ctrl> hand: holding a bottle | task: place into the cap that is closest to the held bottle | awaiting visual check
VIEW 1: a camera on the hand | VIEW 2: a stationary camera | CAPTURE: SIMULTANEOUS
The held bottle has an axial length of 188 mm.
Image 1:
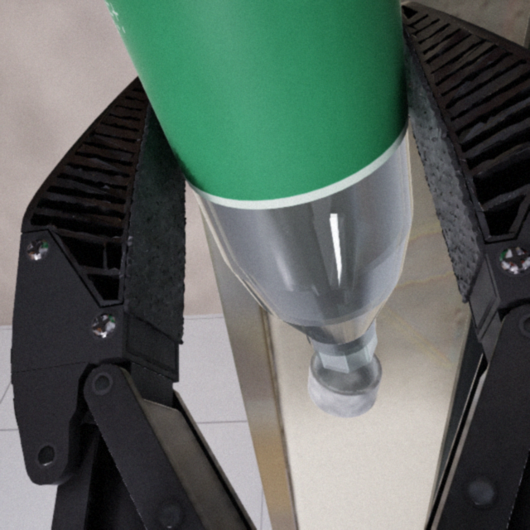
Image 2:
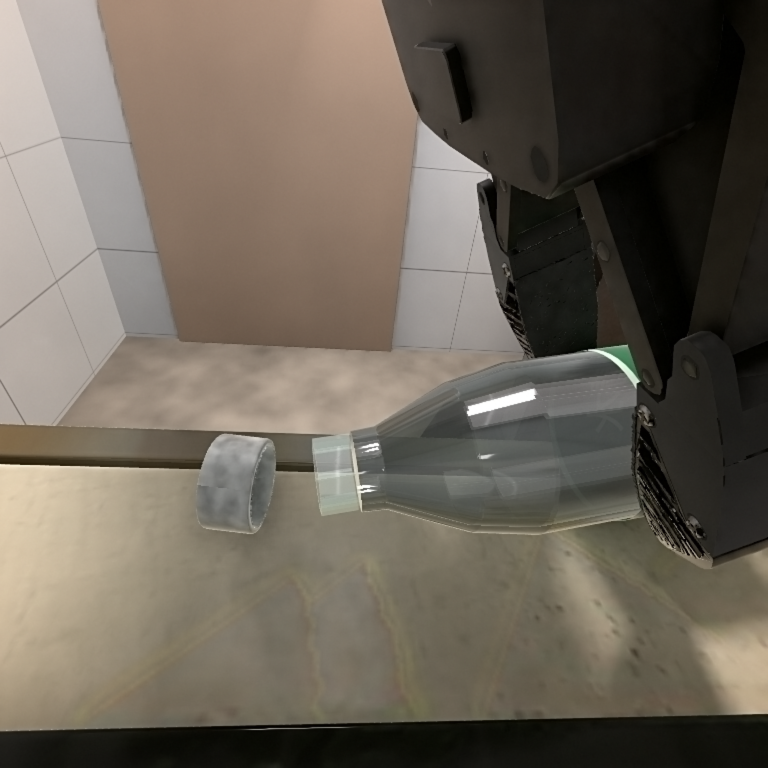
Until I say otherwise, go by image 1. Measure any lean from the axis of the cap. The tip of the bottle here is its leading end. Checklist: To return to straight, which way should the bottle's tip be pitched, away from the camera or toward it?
The tip should be pitched 8.9° toward the camera.
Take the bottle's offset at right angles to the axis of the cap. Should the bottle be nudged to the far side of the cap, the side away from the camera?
Yes
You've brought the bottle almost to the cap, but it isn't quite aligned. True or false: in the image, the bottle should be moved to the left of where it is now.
False
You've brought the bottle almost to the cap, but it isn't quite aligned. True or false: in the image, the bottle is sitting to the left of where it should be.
True
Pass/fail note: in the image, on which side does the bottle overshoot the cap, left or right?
Left
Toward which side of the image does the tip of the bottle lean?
Right
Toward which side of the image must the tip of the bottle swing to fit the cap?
Left
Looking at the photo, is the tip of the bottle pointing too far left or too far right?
It's pointing too far right.
